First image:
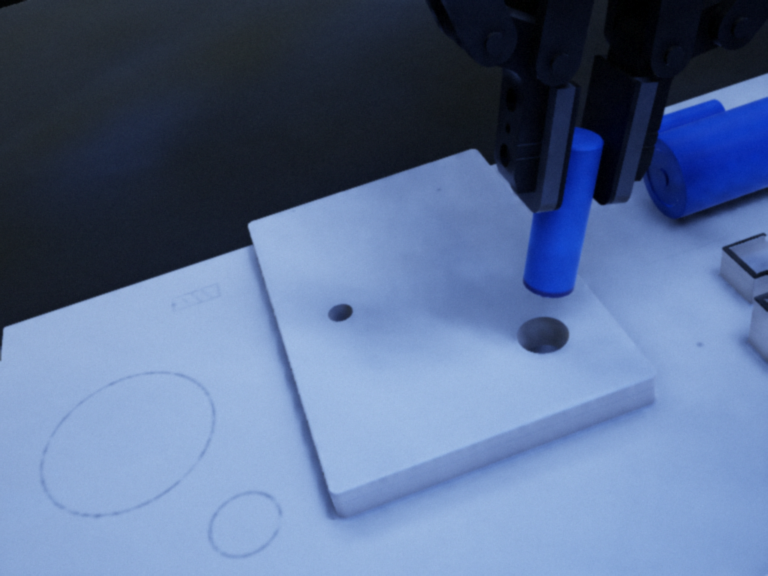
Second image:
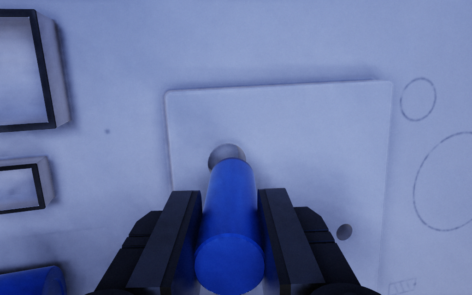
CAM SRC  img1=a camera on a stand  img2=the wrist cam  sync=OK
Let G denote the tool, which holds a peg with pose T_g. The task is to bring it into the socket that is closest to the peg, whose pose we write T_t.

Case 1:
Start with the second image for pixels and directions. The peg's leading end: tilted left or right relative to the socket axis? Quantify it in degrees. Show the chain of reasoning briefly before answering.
Leading end at (232, 177)
30 mm back along its center line: (231, 220)
If it were straight, that would be at (258, 211)
The difference has a component of 25.8 px left
At about 3.54 px/mm, that's 25.8 / 3.54 = 7.3 mm
Its rear end leans asin(7.3 / 30) = 14° that way, so its leading end points right
Final answer: 14 degrees right

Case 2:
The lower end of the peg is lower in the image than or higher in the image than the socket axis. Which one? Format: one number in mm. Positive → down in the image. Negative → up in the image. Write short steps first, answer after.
Leading end at (232, 177), socket at (227, 162)
Gap along the axis ≈ 21.4 mm
Pushed straight in, it lands at (220, 162)
Its miss has a component of 0.9 px up in the image
Scale that way ≈ 2.23 px/mm
Offset = 0.9 / 2.23 = 0.4 mm
Final answer: -0.4

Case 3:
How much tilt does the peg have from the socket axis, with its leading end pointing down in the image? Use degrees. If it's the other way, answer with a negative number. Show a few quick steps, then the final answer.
Leading end at (232, 177)
30 mm back along its center line: (231, 220)
If it were straight, that would be at (258, 211)
The difference has a component of 7.2 px down in the image
At about 3.38 px/mm, that's 7.2 / 3.38 = 2.1 mm
Its rear end leans asin(2.1 / 30) = 4° that way, so its leading end points up in the image
Final answer: -4
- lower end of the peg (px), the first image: (548, 284)
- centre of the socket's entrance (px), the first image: (542, 334)
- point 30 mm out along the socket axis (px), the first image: (537, 265)
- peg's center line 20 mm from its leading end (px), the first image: (558, 228)
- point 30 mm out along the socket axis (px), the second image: (246, 185)
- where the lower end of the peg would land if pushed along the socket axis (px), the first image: (551, 332)
